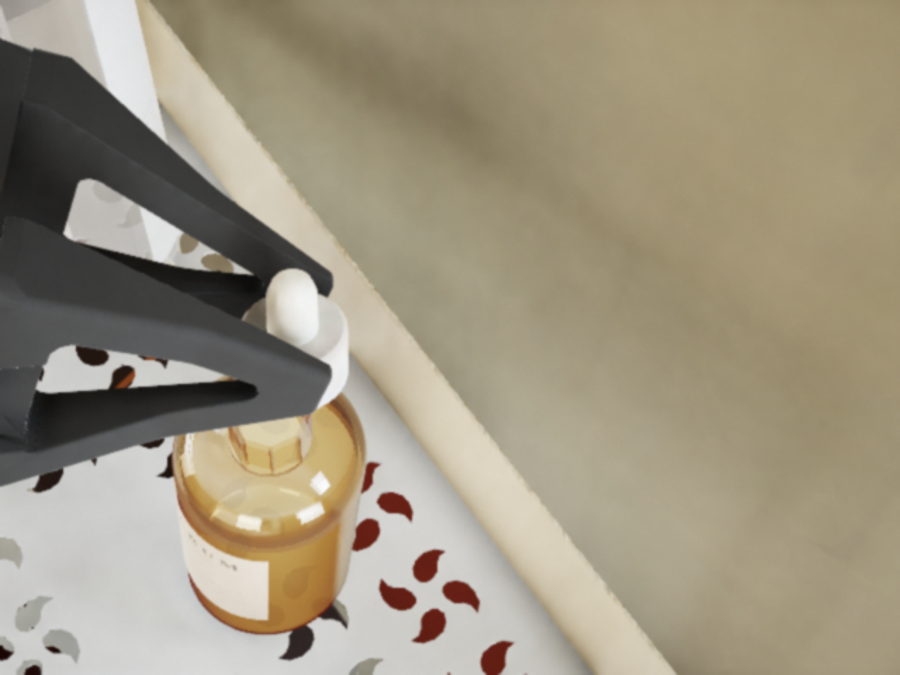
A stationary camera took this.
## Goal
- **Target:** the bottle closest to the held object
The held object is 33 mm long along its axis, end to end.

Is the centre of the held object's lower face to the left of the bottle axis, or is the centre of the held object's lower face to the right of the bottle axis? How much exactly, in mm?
right, 6.4 mm

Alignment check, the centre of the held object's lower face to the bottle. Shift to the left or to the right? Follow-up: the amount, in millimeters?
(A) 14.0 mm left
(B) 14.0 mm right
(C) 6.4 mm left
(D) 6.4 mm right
C

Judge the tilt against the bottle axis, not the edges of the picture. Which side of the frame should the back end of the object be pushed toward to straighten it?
Right

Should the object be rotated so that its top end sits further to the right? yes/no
yes

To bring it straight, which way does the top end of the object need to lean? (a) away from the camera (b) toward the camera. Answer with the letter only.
b

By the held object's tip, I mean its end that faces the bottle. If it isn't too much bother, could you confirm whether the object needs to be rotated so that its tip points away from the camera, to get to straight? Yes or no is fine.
Yes

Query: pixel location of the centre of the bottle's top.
[269, 414]

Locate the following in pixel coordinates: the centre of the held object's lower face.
[294, 371]

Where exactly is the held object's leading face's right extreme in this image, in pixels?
[348, 366]

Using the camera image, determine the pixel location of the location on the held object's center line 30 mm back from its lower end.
[284, 281]

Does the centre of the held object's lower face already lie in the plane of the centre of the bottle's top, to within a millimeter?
no

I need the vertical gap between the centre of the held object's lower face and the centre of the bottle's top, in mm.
22.4 mm

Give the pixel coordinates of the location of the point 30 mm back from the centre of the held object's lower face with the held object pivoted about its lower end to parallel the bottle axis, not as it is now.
[291, 303]

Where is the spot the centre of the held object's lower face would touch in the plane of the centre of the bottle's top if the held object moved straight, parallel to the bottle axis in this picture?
[296, 415]
